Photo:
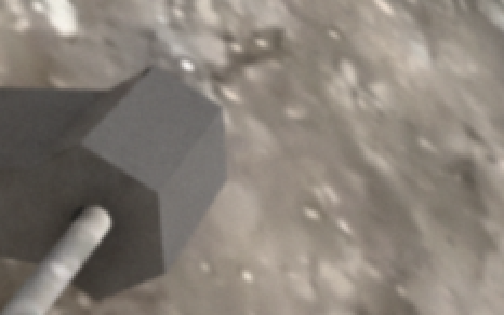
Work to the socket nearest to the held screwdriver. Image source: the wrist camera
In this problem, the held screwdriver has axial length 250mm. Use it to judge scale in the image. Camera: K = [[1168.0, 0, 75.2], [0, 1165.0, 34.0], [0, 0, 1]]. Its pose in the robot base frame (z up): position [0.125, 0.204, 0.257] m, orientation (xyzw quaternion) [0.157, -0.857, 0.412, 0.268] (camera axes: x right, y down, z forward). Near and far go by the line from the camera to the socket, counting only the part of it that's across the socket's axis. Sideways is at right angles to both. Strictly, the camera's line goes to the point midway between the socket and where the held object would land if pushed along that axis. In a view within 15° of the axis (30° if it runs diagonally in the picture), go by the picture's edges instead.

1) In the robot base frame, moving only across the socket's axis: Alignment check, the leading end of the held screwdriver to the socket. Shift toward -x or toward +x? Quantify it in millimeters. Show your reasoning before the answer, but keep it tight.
Move to the right ≈ -0.7 mm, along [-0.89, 0.43, 0.12]
Move further from the camera ≈ 5.2 mm, along [-0.11, 0.05, -0.99]
x: -0.7 × -0.89 + 5.2 × -0.11 = 0.1 mm
Final answer: 0.1 mm +x
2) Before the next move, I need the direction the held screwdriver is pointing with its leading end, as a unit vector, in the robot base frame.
[-0.44, -0.90, -0.01]
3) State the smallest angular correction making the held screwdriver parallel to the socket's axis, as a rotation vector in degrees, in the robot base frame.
[0, 0, 0]
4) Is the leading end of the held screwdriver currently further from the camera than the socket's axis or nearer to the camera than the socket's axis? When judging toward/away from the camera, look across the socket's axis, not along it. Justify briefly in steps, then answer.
Leading end at [96, 220], socket at [89, 224]
Gap along the axis ≈ 3.2 mm
Pushed straight in, it lands at [101, 214]
Its miss has a component of 15.6 px nearer to the camera
Scale that way ≈ 2.99 px/mm
Offset = 15.6 / 2.99 = 5.2 mm
Final answer: nearer
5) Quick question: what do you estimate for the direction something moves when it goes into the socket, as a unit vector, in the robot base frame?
[-0.44, -0.90, 0.00]
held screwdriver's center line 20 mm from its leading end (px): [66, 257]
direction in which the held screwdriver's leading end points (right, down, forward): [0.39, -0.33, 0.86]
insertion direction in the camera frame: [0.40, -0.33, 0.85]
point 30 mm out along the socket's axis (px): [42, 282]
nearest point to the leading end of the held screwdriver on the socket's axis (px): [84, 230]
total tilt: 0 degrees
